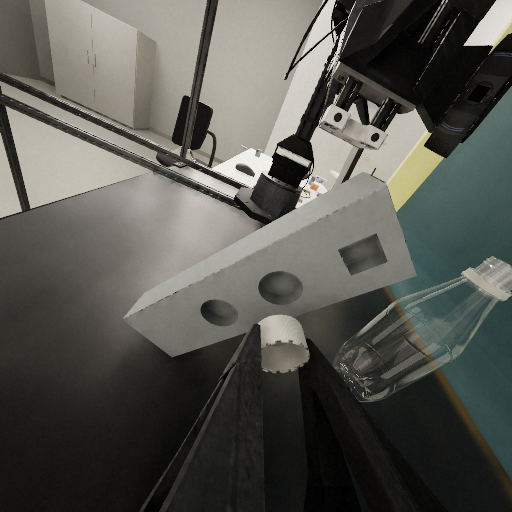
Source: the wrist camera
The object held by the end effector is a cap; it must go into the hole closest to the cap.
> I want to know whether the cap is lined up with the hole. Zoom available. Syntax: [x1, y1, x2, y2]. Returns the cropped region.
[200, 230, 340, 370]
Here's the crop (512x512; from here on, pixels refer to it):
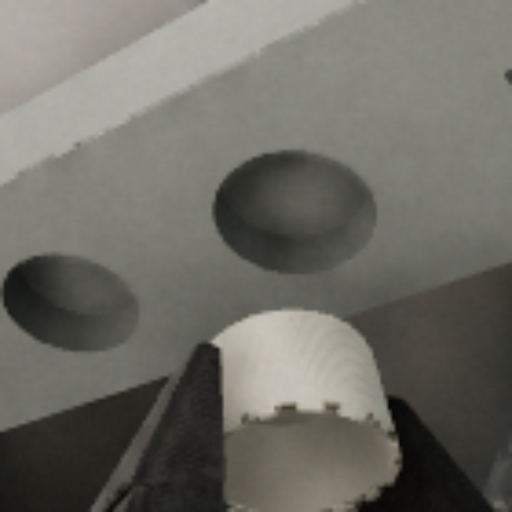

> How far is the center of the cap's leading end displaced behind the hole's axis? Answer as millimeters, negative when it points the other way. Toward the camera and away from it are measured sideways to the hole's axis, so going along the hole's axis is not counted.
11.0

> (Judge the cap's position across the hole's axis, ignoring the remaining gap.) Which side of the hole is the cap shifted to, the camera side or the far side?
The far side, 11.0 mm.

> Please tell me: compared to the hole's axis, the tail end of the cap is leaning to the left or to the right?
right

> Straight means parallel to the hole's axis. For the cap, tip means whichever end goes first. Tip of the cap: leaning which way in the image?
Left
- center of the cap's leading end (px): (284, 366)
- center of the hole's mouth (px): (293, 216)
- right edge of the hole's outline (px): (376, 219)
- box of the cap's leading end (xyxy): [197, 306, 371, 419]
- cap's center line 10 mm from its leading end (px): (292, 419)
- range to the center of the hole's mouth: 14.4 cm
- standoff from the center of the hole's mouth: 25.6 mm
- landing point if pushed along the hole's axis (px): (287, 257)
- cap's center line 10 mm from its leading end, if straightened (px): (282, 419)
